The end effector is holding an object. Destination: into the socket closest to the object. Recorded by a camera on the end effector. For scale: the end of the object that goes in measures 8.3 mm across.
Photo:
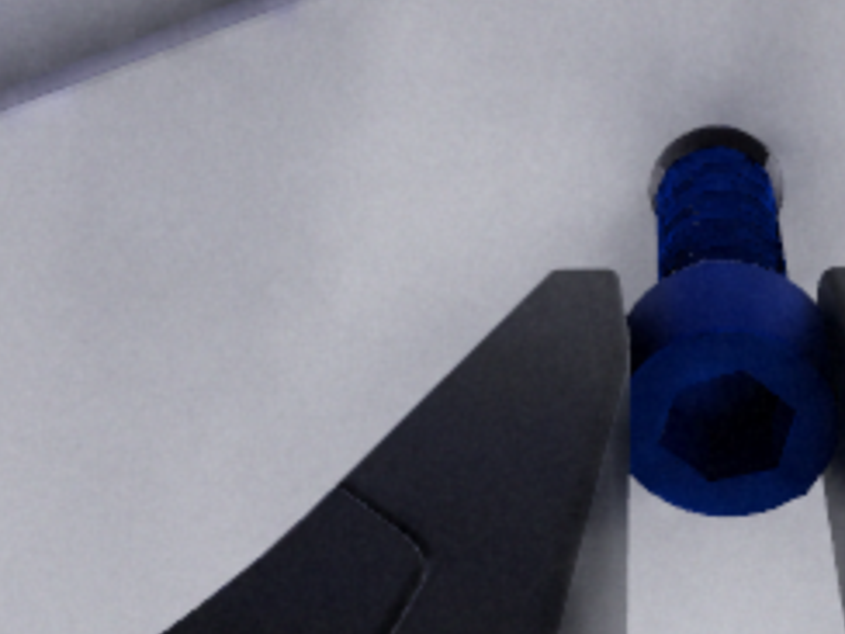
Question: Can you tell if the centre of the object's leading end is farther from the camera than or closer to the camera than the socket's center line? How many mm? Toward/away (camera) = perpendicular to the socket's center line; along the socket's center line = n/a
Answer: 0 mm
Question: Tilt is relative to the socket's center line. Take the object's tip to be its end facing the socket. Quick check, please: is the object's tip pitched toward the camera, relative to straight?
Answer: Yes
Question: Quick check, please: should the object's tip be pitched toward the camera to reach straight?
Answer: No
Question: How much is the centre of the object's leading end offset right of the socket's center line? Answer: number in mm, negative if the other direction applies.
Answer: 0
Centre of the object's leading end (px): [714, 195]
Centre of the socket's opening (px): [716, 190]
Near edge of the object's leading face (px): [711, 142]
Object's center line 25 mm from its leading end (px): [728, 398]
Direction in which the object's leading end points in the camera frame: [0.07, -0.39, 0.92]
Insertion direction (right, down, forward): [0.09, -0.22, 0.97]
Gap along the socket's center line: 1 mm
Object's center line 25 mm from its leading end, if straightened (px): [722, 326]
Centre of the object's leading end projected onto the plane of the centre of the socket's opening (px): [714, 189]
